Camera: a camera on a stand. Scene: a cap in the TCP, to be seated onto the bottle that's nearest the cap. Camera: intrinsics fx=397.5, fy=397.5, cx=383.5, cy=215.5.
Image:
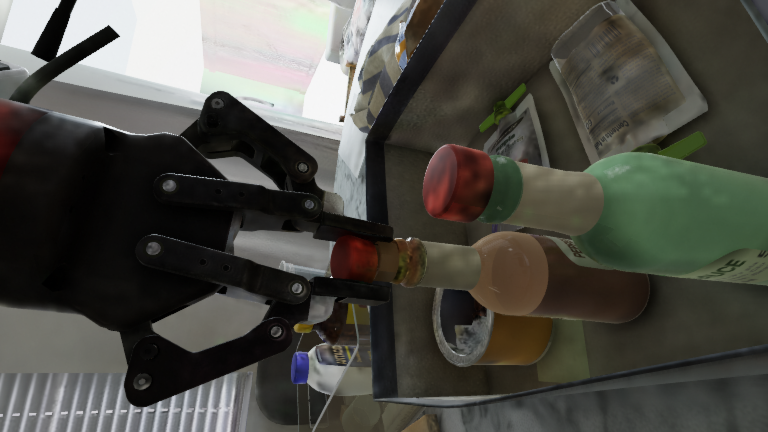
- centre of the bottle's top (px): (373, 260)
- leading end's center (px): (364, 264)
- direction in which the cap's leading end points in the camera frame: [0.81, 0.23, 0.54]
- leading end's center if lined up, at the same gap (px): (364, 259)
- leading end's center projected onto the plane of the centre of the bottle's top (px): (373, 265)

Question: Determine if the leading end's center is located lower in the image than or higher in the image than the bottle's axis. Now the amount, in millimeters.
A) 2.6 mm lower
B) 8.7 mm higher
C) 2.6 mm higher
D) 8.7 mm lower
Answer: A

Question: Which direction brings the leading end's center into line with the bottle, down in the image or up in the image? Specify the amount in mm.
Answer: 2.6 mm up

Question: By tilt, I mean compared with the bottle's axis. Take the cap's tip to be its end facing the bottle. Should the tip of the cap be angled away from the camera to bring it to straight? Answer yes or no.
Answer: no

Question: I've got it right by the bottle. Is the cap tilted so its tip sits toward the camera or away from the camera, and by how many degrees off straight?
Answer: Tip away from the camera, 13°

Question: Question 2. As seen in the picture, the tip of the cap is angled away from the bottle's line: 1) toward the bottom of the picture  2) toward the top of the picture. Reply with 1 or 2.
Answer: 1

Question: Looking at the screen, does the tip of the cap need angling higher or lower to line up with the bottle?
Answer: Higher

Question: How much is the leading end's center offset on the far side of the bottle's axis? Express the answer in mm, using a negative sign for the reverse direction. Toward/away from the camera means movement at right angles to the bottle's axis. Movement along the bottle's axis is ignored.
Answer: -0.4
